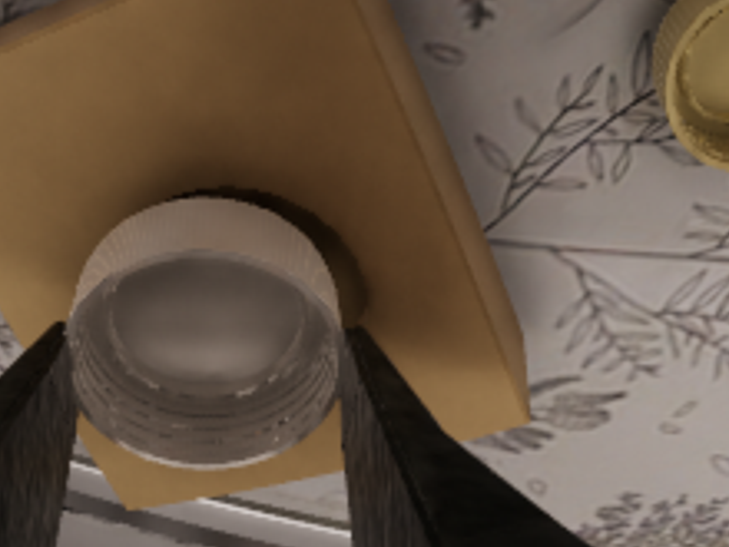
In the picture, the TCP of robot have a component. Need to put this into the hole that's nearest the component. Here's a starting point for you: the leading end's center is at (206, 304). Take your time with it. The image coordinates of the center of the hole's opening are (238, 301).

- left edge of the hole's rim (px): (117, 255)
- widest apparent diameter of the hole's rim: 257 px
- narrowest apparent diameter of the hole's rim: 208 px
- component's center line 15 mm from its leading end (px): (203, 363)
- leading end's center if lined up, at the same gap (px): (232, 317)
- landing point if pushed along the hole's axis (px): (213, 289)

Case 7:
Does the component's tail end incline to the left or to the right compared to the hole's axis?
right

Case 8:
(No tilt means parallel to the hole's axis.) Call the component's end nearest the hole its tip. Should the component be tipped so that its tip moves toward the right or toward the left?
Its tip should move toward the right.

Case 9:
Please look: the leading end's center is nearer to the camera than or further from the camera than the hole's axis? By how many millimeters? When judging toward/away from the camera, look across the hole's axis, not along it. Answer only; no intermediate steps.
nearer, 0.6 mm
